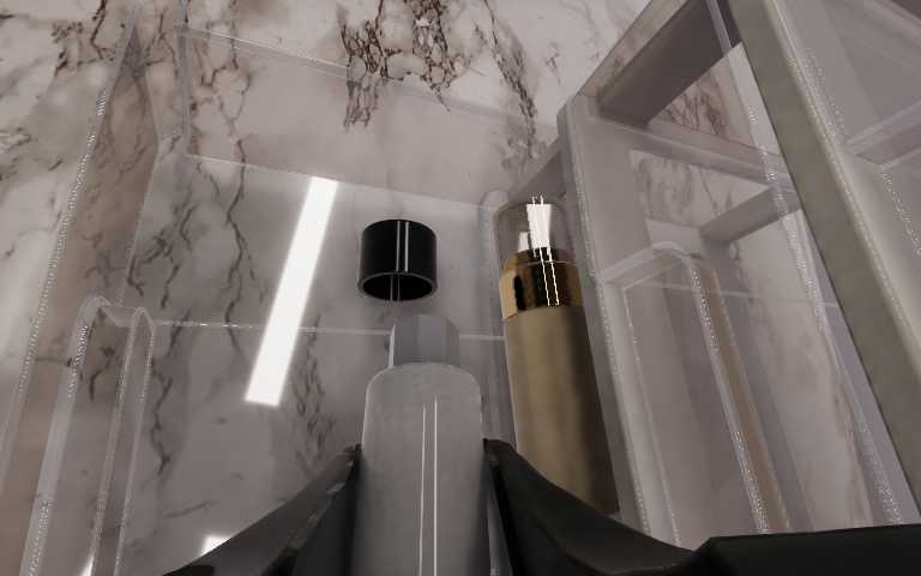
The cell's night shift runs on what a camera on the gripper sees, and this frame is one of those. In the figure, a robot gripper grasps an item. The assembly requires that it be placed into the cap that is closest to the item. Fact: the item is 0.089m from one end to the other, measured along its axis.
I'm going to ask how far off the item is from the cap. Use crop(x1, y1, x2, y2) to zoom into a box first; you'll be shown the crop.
crop(260, 126, 710, 576)
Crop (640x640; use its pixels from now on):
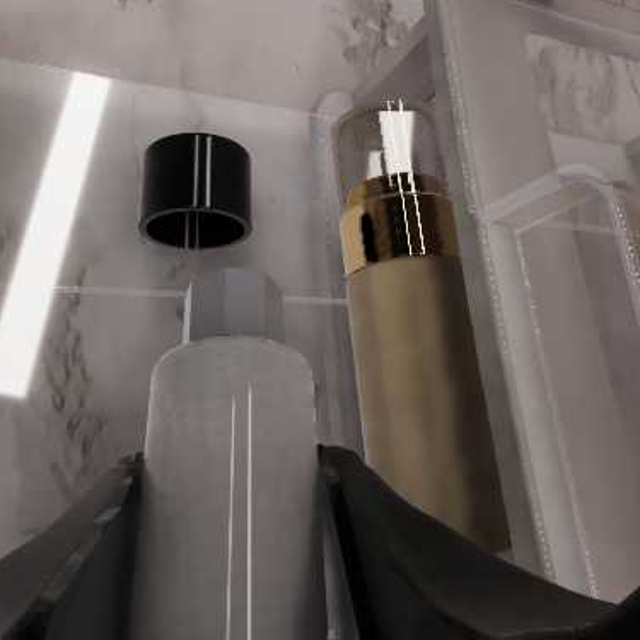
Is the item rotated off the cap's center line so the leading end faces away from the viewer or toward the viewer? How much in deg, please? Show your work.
If it were straight, the item would be seen about 73° from end-on
It's seen about 58° from end-on
Its tail end leans 73 - 58 = 15° toward the viewer, so its leading end points away from the viewer
=> away, 15°
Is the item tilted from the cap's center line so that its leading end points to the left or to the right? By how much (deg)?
right, 1°
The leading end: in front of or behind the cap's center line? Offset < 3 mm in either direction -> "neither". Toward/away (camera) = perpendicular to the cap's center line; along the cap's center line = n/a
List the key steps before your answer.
Leading end at (233, 293), cap at (195, 230)
Gap along the axis ≈ 17.5 mm
Pushed straight in, it lands at (233, 224)
Its miss has a component of 6.8 px toward the viewer
Scale that way ≈ 1.57 px/mm
Offset = 6.8 / 1.57 = 4.3 mm
=> in front
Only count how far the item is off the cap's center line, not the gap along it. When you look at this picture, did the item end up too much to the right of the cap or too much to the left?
right
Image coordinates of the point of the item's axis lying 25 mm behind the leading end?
(232, 395)
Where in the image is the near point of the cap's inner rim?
(194, 210)
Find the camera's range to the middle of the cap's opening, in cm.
16.9 cm
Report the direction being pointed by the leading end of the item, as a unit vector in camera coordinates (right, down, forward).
[-0.03, -0.80, 0.60]
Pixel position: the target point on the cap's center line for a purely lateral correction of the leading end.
(194, 298)
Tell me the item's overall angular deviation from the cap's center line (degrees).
15°
